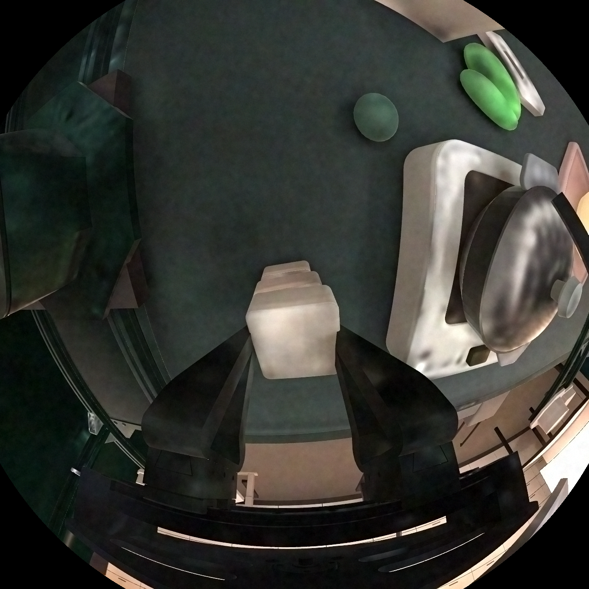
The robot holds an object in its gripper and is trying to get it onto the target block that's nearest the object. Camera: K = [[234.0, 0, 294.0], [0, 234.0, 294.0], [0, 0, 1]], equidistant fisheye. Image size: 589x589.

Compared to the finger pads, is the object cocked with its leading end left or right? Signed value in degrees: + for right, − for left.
0
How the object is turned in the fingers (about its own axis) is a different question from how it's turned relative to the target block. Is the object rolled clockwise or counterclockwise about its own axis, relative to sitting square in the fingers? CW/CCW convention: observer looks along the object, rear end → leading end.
Counterclockwise
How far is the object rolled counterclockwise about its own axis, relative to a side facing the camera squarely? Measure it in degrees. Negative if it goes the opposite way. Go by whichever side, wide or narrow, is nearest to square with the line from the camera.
6
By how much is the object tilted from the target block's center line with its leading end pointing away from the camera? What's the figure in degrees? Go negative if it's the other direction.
2
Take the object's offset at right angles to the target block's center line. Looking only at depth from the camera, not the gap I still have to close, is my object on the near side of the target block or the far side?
It's on the near side.
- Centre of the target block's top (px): (290, 318)
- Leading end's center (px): (296, 323)
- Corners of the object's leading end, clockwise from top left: (251, 293), (330, 282), (335, 348), (267, 357)
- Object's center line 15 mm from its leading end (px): (296, 339)
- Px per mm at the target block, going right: 1.7
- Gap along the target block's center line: 15.2 mm
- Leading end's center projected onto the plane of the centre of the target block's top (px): (295, 309)
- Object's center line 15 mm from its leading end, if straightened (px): (297, 340)
